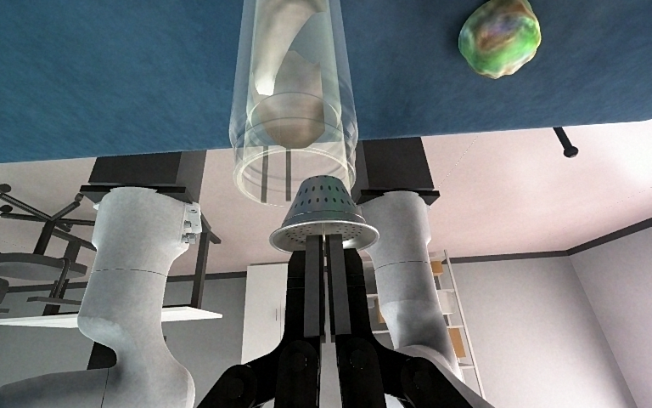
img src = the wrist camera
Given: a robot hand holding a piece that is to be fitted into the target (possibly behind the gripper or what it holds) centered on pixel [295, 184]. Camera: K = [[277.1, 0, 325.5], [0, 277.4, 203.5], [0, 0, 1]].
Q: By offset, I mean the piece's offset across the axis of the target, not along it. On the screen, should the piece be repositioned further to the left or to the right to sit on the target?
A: It should be repositioned further to the left.
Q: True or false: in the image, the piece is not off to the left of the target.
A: True
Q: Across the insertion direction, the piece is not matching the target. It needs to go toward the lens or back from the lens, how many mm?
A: Toward the lens, 2 mm.
